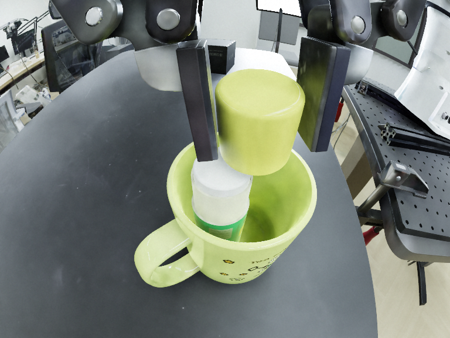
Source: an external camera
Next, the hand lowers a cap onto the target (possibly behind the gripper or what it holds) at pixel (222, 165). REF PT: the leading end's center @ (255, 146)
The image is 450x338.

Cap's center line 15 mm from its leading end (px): (257, 119)
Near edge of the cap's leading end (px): (253, 175)
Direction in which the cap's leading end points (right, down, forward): [0.05, 0.58, 0.82]

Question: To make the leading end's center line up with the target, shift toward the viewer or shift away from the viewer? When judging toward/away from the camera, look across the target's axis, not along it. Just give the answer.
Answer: Toward

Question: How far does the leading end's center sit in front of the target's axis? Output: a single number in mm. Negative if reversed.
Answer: -9.3

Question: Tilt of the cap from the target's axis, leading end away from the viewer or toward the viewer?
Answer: Away
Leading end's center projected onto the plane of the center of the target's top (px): (253, 154)

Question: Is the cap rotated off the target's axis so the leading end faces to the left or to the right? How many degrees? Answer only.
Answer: 4° right
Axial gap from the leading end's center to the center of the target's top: 4.9 mm
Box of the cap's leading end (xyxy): [219, 122, 290, 175]
